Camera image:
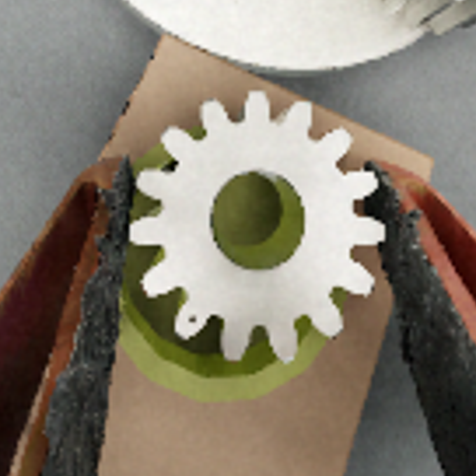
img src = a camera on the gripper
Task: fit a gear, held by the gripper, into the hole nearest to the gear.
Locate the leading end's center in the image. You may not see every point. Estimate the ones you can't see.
(246, 207)
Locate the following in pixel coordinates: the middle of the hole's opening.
(227, 251)
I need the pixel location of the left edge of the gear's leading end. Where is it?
(145, 207)
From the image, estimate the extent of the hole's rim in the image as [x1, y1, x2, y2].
[116, 141, 333, 377]
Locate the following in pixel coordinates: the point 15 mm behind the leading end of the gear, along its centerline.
(252, 213)
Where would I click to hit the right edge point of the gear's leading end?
(346, 208)
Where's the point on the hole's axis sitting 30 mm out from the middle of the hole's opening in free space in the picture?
(252, 270)
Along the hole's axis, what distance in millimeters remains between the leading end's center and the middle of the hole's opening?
Hard to tell when looking along the axis: about 0 to 11 mm. A side view would help.
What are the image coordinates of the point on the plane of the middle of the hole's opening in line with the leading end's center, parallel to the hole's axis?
(244, 207)
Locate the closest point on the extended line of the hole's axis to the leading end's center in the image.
(229, 253)
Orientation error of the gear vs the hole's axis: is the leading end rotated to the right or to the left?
Right
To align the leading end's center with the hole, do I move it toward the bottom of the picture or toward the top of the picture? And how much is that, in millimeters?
Down, 8.7 mm
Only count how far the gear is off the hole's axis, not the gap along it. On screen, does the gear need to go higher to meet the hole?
No
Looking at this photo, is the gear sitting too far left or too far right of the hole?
It's sitting too far right.
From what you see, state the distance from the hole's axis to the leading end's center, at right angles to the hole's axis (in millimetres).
9.5 mm
